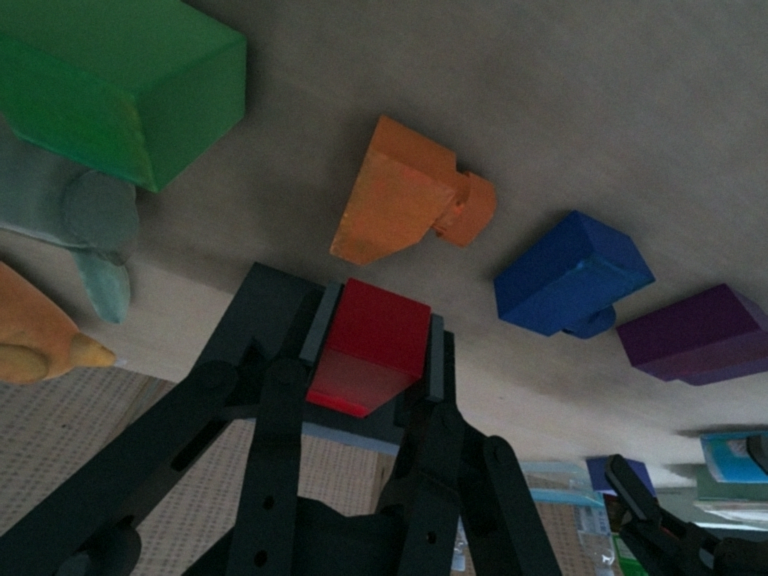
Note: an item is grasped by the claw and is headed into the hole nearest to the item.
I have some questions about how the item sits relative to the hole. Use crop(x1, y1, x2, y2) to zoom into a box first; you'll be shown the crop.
crop(260, 270, 440, 450)
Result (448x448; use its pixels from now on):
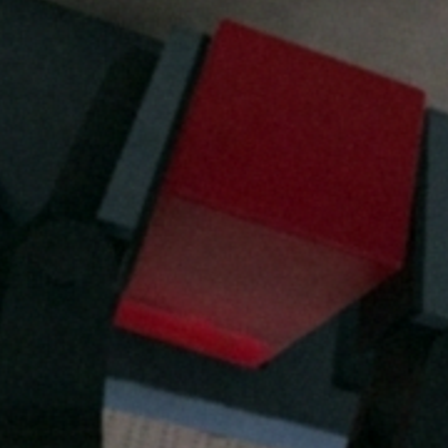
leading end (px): [203, 285]
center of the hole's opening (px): [209, 285]
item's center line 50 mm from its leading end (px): [246, 224]
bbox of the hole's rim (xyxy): [117, 206, 286, 369]
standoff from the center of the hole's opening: 2.5 mm
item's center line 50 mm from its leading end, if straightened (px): [270, 216]
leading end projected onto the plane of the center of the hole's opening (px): [200, 288]
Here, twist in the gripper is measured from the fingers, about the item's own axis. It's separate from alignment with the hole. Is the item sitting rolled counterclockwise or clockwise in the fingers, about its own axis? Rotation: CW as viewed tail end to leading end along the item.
clockwise
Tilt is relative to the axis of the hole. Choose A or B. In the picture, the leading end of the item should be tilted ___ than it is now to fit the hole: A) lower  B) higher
A
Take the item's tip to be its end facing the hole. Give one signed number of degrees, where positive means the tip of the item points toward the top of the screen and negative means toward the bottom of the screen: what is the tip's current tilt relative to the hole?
3
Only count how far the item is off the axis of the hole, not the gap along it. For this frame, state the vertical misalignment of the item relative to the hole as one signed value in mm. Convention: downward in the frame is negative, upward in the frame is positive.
-1.0 mm
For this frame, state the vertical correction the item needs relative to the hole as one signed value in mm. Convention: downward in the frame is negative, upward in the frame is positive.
+1.0 mm
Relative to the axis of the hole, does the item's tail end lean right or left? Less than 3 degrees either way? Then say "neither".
left
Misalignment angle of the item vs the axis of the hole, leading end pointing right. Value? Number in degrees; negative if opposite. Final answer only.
6
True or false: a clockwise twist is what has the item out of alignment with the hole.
True
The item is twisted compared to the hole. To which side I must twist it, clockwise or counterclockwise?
Counterclockwise
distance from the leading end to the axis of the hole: 2.4 mm
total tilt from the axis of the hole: 6 degrees
